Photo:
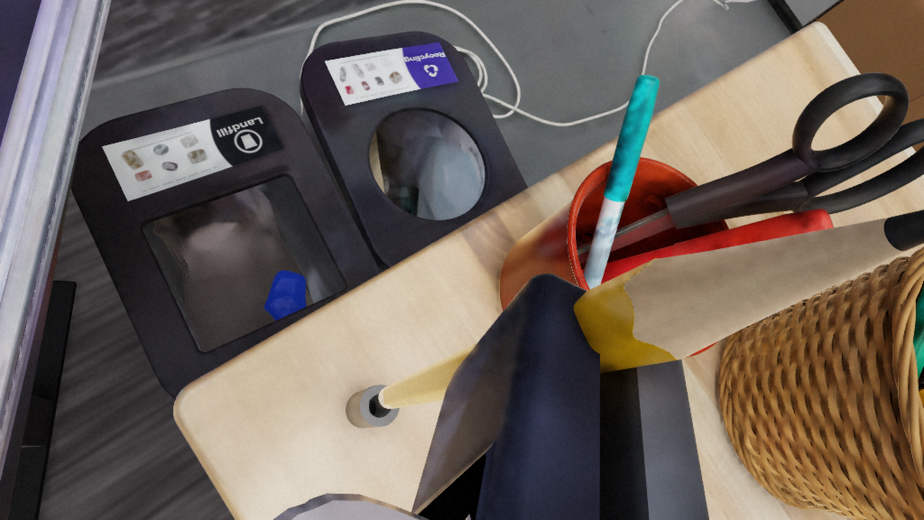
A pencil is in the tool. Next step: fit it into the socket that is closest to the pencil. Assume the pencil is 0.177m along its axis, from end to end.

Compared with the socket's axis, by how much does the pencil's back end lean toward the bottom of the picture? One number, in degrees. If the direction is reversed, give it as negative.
1
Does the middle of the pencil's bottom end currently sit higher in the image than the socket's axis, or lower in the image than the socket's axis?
higher
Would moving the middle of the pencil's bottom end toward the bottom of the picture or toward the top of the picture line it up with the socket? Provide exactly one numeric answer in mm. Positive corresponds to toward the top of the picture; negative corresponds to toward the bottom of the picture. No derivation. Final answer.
-0.9
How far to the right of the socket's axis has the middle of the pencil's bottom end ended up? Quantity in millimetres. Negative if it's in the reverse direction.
-4.6
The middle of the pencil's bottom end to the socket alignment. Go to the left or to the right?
right
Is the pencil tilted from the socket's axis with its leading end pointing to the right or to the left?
right
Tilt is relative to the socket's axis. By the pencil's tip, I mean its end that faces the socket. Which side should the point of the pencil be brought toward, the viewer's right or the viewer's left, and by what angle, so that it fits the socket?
The viewer's left, 6°
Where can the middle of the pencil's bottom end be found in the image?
(389, 397)
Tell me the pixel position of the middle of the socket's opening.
(380, 405)
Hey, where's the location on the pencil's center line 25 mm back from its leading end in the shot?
(401, 393)
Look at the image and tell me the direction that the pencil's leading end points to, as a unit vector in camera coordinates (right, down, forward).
[-0.26, 0.28, 0.92]
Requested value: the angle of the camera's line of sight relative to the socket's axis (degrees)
13
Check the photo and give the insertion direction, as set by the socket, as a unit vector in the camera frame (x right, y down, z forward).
[-0.36, 0.29, 0.88]
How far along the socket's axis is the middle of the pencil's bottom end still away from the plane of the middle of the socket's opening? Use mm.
Hard to tell when looking along the axis: about 13 to 37 mm. A look from the side would settle it.
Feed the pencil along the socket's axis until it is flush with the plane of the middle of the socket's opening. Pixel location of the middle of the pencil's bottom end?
(368, 403)
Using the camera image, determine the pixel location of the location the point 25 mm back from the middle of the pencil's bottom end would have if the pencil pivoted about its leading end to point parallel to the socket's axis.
(409, 392)
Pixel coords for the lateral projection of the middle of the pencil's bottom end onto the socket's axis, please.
(402, 400)
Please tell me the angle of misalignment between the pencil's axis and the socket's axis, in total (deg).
6
